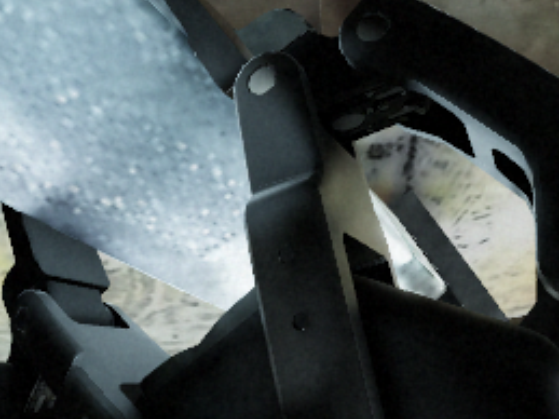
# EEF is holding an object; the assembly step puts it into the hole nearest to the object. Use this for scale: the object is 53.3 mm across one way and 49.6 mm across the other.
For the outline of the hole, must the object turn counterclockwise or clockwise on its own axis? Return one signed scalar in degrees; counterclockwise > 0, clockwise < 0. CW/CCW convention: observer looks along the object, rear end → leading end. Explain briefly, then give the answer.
Across its leading end, its midline runs from x=324, y=320 to x=418, y=247
Matched to the hole, that would run from x=324, y=319 to x=418, y=247
So it's rolled about 1° counterclockwise
So: -1
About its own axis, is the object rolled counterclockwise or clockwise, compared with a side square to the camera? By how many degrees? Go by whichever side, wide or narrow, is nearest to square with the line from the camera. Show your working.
Across its leading end, its midline runs from x=324, y=320 to x=418, y=247
Square to the camera, that would run from x=334, y=333 to x=405, y=235
So it's rolled about 19° clockwise
So: 19° clockwise
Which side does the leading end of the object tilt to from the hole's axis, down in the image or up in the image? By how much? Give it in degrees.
1° down
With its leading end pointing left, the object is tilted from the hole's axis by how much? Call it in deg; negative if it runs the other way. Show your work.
Leading end at x=370, y=284
50 mm back along its center line: x=312, y=242
If it were straight, that would be at x=325, y=241
The difference has a component of 13.7 px left
At about 2.56 px/mm, that's 13.7 / 2.56 = 5.4 mm
Its rear end leans asin(5.4 / 50) = 6° that way, so its leading end points right
So: -6
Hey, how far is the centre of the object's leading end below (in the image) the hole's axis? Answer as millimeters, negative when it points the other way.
-0.6
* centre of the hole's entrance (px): x=389, y=302
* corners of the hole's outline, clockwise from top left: x=320, y=293, x=409, y=230, x=466, y=311, x=367, y=378
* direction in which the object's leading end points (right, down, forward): [0.50, 0.39, 0.77]
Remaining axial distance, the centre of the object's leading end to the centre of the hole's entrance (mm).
Hard to tell at this size: probably 11 to 38 mm. A closer look would help.
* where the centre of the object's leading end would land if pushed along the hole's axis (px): x=388, y=301
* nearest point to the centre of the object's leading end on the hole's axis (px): x=372, y=285
